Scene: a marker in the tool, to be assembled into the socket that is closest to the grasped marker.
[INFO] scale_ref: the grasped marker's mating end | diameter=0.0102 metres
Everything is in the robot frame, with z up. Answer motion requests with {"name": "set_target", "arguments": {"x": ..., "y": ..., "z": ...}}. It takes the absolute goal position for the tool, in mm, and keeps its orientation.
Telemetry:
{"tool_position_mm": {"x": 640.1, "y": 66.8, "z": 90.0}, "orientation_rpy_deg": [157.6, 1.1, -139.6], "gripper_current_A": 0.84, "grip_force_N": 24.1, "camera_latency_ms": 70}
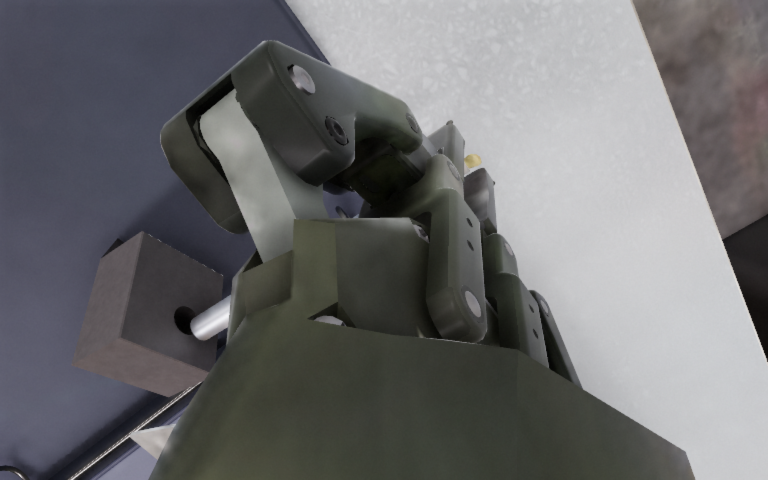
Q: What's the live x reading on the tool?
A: 640.1
